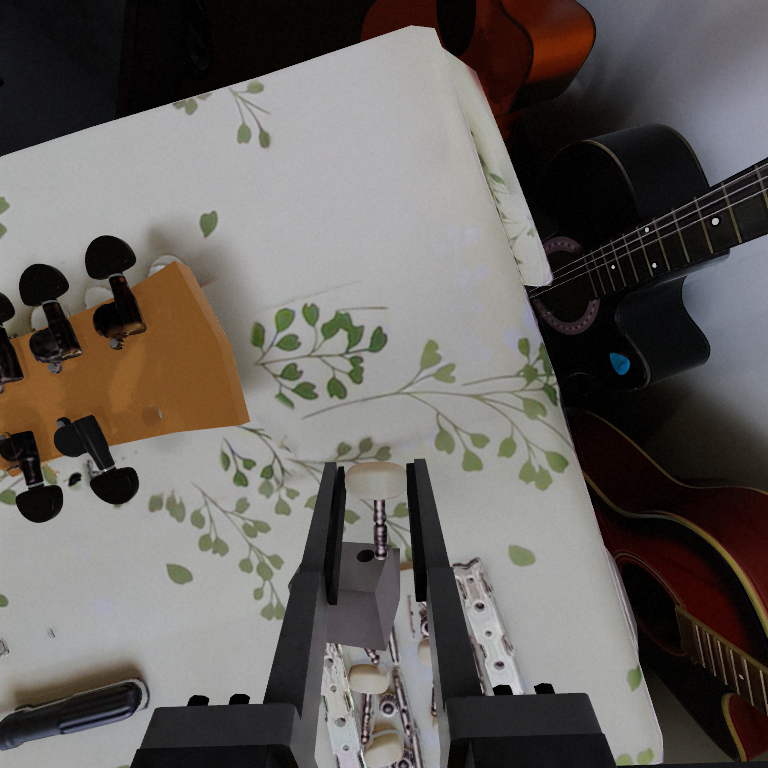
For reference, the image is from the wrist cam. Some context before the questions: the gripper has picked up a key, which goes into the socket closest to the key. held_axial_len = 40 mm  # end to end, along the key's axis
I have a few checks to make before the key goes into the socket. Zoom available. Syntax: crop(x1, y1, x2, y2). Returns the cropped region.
crop(310, 470, 430, 590)
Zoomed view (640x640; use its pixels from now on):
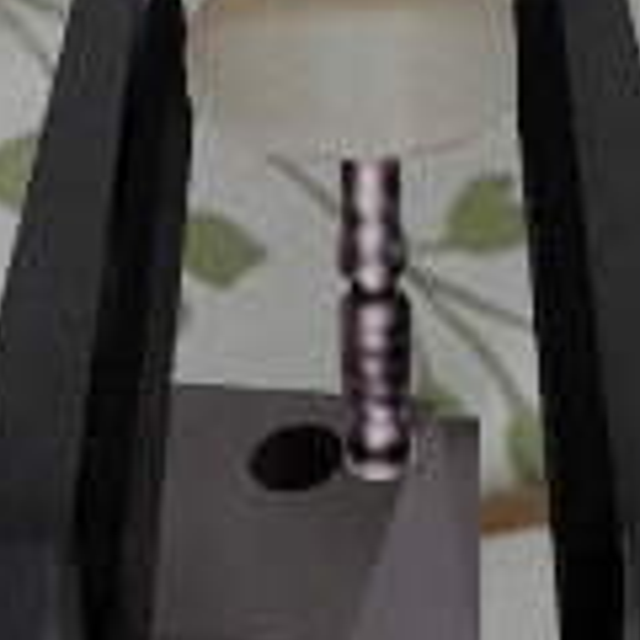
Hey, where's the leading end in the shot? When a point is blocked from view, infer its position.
(380, 457)
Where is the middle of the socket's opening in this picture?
(296, 457)
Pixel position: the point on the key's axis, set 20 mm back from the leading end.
(369, 215)
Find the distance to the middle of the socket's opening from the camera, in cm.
18.0 cm
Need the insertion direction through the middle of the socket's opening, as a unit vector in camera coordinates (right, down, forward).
[0.14, 0.94, 0.31]
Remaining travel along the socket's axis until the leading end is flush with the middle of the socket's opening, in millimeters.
3.7 mm
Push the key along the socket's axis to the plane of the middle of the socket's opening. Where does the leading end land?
(387, 497)
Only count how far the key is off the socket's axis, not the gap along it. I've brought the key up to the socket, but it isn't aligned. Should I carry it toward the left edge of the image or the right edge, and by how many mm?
The left edge, 6.1 mm
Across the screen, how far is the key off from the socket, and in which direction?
6.1 mm to the right
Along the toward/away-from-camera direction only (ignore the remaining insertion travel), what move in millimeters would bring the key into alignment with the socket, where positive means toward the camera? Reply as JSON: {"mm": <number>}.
{"mm": -6.4}
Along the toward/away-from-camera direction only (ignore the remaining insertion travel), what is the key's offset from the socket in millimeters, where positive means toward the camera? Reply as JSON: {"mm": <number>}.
{"mm": 6.4}
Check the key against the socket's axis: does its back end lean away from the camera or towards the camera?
away
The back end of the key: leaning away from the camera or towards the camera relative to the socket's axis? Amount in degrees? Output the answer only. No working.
3.1° away
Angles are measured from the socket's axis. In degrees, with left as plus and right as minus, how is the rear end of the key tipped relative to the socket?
-6.7°
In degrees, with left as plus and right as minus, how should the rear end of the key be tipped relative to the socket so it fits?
+6.7°
